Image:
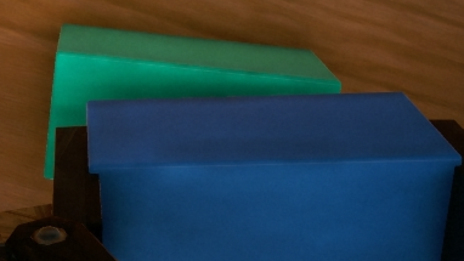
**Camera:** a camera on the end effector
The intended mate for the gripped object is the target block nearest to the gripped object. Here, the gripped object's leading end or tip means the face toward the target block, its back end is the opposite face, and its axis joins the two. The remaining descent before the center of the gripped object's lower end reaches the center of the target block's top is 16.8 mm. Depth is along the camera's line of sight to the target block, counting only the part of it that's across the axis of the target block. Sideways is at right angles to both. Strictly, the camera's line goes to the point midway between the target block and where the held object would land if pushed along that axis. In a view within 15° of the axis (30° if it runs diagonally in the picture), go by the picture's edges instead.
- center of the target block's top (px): (190, 132)
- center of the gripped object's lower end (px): (241, 162)
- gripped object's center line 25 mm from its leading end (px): (266, 227)
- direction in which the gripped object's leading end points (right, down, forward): [-0.01, -0.40, 0.92]
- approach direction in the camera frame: [0.02, -0.31, 0.95]
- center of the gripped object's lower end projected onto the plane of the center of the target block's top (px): (229, 134)
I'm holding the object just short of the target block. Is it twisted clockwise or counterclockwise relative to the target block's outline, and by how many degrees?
Counterclockwise, 8 degrees.
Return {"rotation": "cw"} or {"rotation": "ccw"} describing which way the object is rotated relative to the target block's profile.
{"rotation": "ccw"}
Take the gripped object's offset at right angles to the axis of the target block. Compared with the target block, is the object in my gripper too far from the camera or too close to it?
It's too far from the camera.
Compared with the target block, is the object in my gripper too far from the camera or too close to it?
It's too far from the camera.
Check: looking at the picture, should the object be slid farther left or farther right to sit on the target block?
Farther left
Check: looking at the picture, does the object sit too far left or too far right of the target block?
Too far right
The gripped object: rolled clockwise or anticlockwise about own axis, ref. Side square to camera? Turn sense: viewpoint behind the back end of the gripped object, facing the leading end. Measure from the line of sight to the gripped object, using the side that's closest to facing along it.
clockwise
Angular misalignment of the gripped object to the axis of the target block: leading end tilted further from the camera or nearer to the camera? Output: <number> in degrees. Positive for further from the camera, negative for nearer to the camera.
-6
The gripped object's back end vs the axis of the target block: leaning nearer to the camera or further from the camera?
further
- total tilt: 6°
